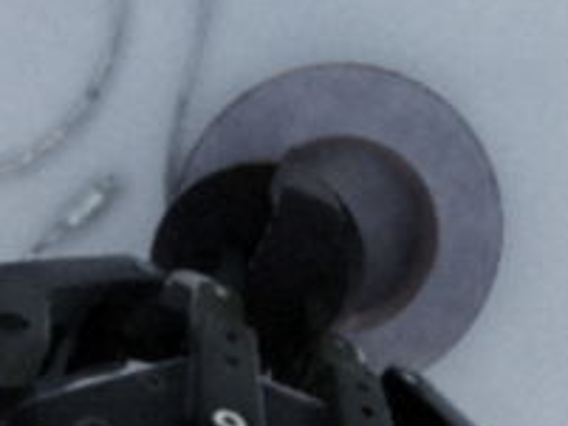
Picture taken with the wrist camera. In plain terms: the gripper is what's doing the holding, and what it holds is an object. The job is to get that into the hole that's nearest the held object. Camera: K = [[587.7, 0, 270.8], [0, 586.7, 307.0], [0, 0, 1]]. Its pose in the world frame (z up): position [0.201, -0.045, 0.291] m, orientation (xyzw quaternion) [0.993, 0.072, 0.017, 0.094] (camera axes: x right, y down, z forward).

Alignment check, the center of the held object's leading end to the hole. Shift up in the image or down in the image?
Up
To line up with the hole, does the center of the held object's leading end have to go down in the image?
No
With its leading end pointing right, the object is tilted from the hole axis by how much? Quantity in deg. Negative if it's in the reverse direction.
-0.4
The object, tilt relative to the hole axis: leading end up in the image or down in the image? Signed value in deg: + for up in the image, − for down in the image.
+11.4
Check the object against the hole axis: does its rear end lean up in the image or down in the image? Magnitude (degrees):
Down, 11.4 deg
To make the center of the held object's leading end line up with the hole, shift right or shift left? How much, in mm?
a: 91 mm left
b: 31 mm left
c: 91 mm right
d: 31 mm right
d
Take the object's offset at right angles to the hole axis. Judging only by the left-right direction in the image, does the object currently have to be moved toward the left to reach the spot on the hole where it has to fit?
No
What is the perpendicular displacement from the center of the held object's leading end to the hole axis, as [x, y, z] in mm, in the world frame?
[29.2, 12.0, 0.0]
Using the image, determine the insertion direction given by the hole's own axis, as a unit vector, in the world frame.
[0.00, 0.00, -1.00]
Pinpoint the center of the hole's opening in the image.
(337, 239)
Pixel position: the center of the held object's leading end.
(257, 261)
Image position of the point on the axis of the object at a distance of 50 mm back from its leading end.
(258, 313)
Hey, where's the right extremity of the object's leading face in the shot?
(360, 260)
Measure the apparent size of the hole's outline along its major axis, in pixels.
205 px
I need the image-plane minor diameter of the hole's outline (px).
197 px
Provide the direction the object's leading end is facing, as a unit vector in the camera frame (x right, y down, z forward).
[-0.03, -0.38, 0.92]
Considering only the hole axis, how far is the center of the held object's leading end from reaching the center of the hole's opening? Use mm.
Can't tell exactly when looking along the axis: about 0 to 23 mm. A look from the side would settle it.
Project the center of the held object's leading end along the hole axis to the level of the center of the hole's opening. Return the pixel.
(257, 259)
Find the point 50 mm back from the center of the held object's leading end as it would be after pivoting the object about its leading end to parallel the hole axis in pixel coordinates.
(257, 280)
